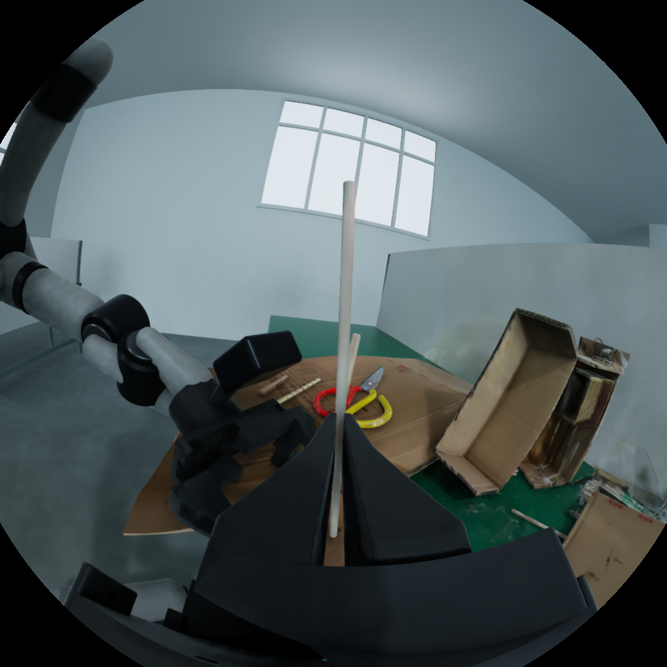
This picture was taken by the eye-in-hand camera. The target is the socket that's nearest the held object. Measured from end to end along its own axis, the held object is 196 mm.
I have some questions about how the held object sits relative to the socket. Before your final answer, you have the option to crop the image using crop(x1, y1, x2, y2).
crop(290, 500, 390, 600)
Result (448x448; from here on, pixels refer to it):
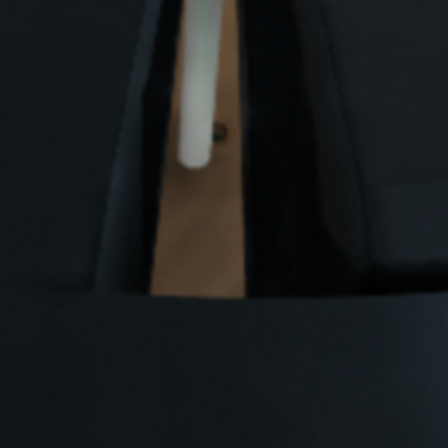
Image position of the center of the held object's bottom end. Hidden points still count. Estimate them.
(194, 157)
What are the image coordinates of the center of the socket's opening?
(213, 131)
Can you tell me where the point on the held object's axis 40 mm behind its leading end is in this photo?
(203, 8)
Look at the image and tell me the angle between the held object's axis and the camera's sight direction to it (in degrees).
30°
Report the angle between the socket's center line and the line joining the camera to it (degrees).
37°
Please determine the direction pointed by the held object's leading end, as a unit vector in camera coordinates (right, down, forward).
[-0.03, 0.96, 0.28]
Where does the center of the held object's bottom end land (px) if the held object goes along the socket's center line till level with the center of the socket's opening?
(191, 168)
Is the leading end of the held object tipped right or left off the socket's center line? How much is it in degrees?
right, 5°
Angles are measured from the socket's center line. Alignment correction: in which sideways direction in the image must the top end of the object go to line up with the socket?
Right
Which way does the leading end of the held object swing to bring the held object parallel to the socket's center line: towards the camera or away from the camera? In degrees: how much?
towards, 6°
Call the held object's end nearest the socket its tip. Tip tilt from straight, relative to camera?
6° away from the camera.
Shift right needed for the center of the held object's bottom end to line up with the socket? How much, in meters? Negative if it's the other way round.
+0.0018
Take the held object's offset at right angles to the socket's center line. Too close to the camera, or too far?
Too close.
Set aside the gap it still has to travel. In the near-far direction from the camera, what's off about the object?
It's too near the camera.
